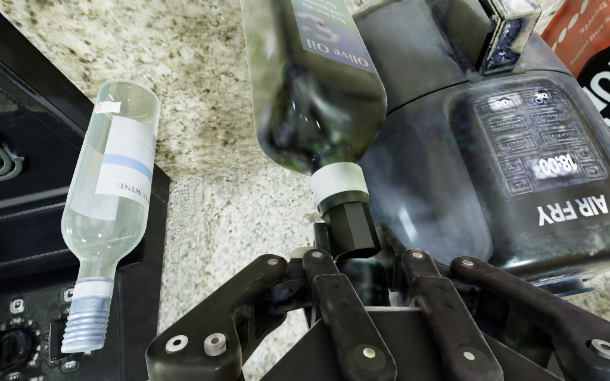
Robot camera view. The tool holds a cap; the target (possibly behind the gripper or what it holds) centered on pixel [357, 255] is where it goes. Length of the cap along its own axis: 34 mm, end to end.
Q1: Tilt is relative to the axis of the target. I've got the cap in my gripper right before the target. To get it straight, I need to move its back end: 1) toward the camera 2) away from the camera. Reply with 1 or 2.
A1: 2
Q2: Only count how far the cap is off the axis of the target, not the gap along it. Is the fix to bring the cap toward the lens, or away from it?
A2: Toward the lens, 4.4 mm.
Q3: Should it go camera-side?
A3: Yes.
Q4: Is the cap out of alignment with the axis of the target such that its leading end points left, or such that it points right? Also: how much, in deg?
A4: right, 7.6°
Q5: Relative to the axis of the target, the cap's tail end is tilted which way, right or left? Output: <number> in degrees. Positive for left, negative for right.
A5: 7.6
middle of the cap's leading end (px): (354, 271)
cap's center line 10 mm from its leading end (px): (356, 290)
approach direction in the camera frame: [-0.17, -0.85, 0.50]
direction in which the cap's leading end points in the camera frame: [0.01, -0.76, 0.65]
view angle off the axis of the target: 74.9°
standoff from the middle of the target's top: 6.8 mm
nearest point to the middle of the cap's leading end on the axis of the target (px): (360, 268)
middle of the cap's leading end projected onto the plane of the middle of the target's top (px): (351, 259)
